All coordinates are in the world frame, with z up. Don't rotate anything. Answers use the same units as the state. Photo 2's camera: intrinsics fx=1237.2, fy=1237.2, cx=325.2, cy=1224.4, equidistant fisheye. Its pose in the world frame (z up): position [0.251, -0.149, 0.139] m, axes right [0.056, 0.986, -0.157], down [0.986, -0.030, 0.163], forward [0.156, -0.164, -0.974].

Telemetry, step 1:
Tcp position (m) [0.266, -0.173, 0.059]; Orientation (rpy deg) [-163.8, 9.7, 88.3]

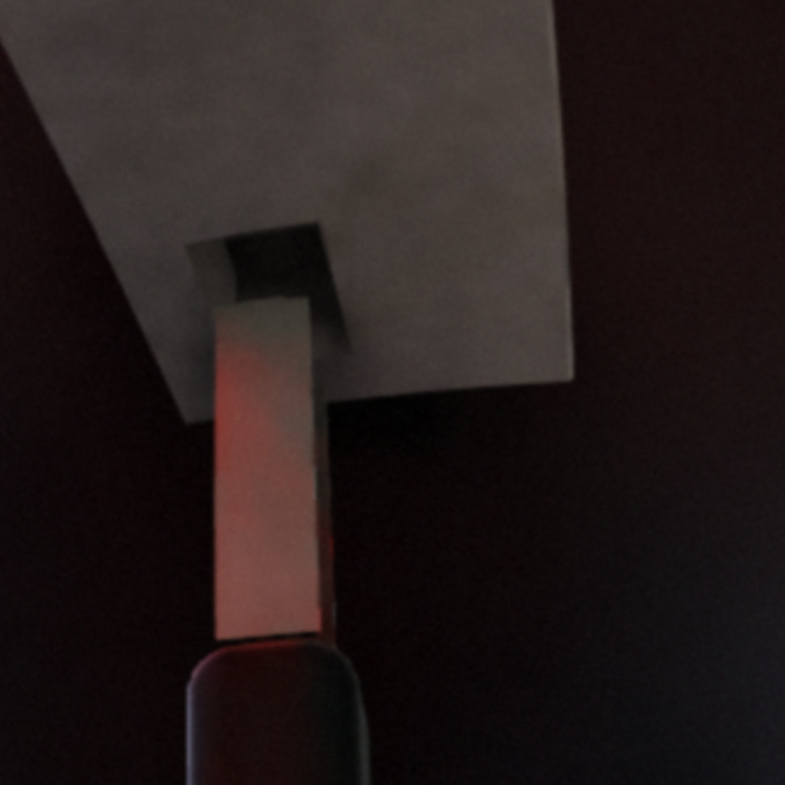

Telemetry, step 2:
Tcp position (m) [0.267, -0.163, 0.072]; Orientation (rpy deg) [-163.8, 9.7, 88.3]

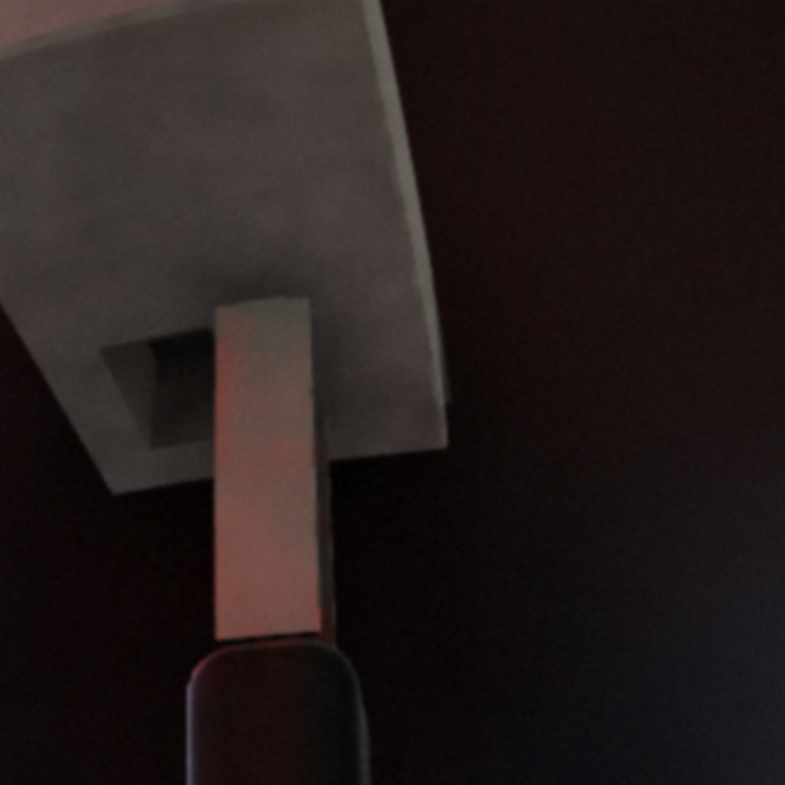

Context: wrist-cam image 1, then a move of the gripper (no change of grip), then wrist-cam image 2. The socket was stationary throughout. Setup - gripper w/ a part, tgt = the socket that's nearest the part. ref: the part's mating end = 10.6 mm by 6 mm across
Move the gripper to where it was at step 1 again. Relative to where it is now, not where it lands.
[-0.001, -0.010, -0.013]

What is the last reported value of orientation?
[-163.8, 9.7, 88.3]
